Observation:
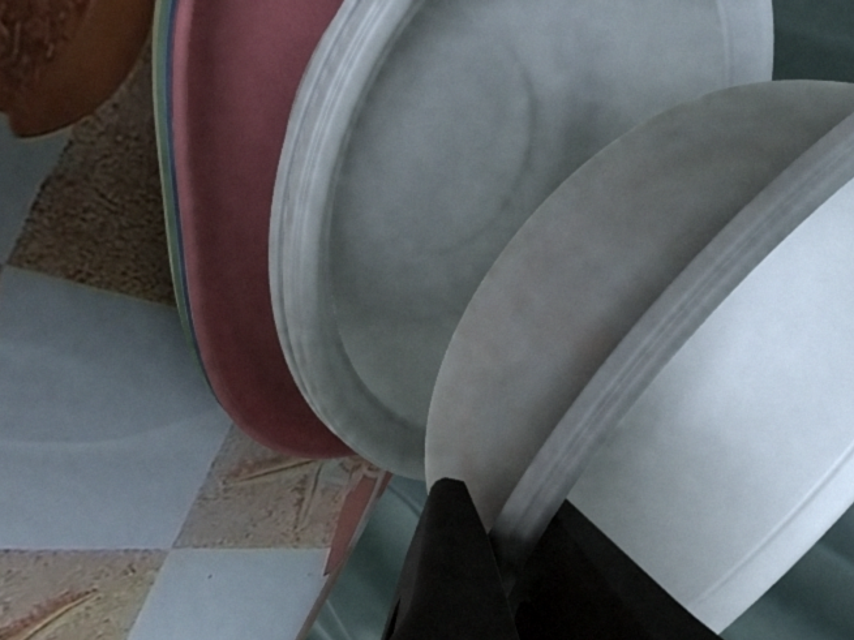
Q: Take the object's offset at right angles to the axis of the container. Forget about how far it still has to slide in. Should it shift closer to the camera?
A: No
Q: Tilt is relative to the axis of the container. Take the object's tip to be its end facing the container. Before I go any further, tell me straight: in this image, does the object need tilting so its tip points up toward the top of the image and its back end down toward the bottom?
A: No
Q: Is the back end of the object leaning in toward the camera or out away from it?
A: away
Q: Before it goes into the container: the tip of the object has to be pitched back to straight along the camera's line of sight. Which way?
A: Away from the lens
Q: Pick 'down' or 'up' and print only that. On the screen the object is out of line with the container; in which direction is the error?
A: down
